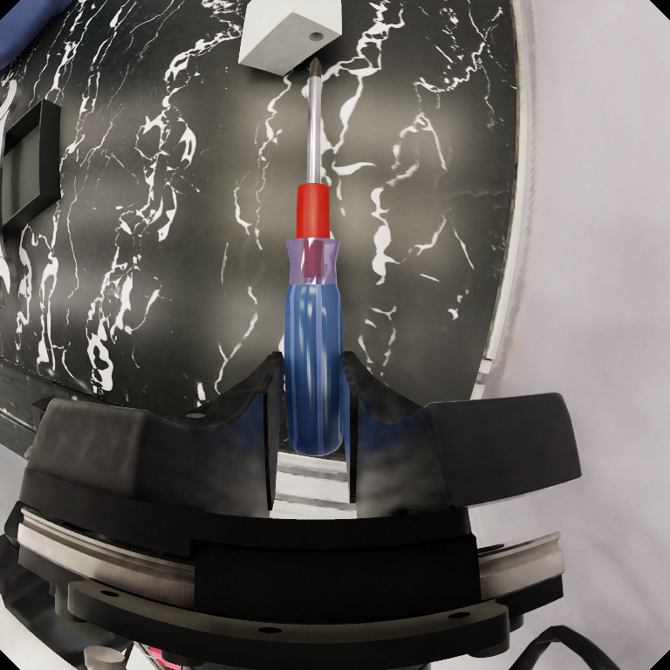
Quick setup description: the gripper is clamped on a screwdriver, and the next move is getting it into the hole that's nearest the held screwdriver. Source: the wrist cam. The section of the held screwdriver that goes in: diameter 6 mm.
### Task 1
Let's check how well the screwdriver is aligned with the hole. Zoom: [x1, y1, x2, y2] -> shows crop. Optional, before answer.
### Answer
[260, 0, 360, 100]
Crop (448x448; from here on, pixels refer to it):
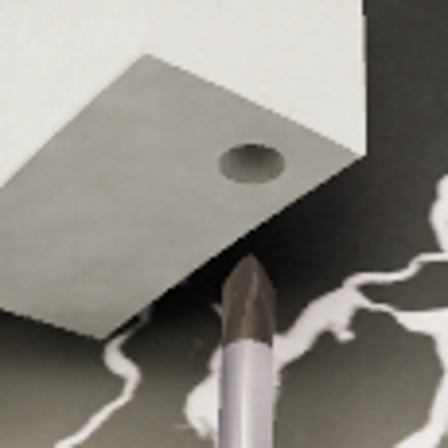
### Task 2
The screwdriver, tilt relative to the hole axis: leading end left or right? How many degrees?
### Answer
0°
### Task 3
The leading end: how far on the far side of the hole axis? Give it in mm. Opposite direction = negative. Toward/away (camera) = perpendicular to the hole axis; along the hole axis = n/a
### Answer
-3
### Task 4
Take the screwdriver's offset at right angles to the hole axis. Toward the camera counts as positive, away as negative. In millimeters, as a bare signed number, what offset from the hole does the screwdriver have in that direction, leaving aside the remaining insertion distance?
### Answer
3
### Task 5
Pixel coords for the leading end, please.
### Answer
[250, 257]
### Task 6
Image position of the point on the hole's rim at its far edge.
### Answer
[251, 184]
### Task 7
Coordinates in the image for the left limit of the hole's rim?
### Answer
[216, 164]
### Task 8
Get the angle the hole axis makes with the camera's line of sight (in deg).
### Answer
48°
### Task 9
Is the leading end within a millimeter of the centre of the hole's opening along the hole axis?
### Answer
No
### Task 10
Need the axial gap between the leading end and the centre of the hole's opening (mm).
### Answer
19 mm
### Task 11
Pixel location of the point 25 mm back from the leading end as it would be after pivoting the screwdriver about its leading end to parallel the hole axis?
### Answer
[247, 419]
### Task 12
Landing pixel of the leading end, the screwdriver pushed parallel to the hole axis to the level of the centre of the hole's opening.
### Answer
[252, 152]
